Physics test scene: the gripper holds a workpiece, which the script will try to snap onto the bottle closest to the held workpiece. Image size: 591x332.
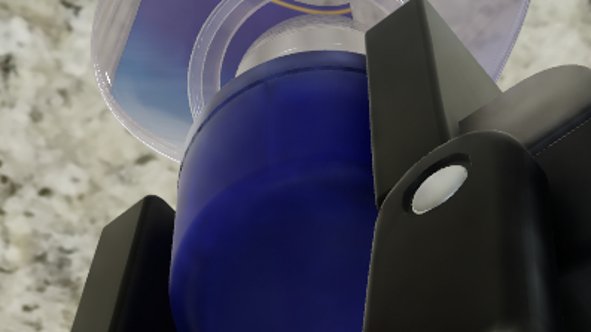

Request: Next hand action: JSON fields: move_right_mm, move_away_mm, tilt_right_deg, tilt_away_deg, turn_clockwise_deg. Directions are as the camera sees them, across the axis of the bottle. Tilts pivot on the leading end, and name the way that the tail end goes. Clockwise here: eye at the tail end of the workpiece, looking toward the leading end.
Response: {"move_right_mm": 0.4, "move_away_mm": -0.2, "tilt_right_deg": 0, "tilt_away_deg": -6, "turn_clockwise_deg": 0}

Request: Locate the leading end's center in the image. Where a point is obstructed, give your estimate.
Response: [323, 178]

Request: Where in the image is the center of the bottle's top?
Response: [324, 148]

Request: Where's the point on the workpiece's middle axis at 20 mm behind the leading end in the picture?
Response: [331, 290]

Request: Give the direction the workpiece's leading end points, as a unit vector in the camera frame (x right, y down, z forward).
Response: [-0.03, -0.47, 0.88]

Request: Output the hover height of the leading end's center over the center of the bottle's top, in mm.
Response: 7.3 mm

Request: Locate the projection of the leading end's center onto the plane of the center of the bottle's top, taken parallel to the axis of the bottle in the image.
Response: [321, 150]

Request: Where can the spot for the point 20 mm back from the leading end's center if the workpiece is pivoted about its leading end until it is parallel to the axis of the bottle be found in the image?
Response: [331, 271]

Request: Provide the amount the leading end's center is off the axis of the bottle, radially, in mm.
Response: 0.5 mm
